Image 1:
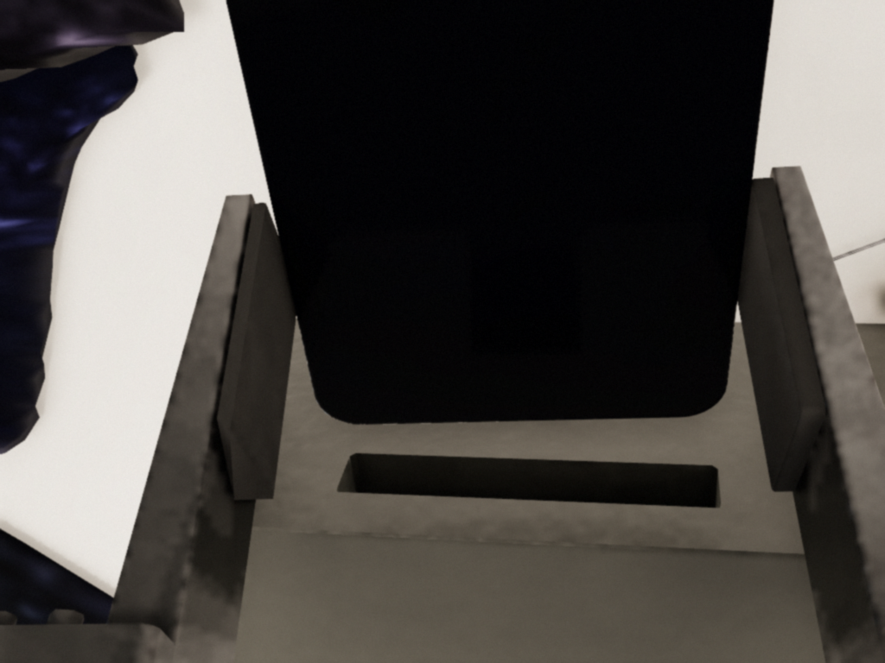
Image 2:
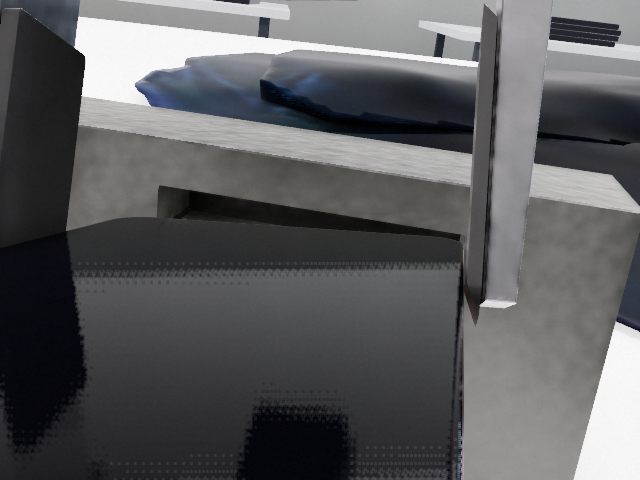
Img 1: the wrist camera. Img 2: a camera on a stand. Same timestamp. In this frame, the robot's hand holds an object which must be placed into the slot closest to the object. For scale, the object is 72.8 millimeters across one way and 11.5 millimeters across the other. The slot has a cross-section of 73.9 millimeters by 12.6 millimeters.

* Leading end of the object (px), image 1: [518, 400]
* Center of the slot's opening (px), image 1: [524, 478]
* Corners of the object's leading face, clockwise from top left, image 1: [344, 384], [698, 375], [707, 418], [336, 426]
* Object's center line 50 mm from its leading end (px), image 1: [506, 165]
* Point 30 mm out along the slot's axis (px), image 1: [516, 349]
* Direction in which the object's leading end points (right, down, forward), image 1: [0.08, 0.77, 0.63]
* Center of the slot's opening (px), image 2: [304, 234]
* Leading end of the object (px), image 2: [287, 253]
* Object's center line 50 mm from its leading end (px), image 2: [208, 308]
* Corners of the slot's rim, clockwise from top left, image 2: [158, 184], [465, 235], [456, 286], [155, 234]
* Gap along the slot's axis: 0.020 m
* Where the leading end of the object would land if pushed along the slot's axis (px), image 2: [305, 226]
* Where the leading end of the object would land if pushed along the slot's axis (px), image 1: [523, 485]
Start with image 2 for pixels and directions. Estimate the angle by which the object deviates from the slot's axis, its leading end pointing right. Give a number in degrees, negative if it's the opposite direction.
1
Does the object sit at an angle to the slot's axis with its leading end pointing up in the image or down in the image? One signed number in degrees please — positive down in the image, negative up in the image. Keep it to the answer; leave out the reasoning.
9
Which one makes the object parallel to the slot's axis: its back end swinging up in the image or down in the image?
Down
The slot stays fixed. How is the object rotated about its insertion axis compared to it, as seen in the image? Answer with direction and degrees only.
counterclockwise 6 degrees
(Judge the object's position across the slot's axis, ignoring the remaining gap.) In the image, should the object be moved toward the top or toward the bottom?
Bottom
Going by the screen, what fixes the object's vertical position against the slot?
Bring it lower
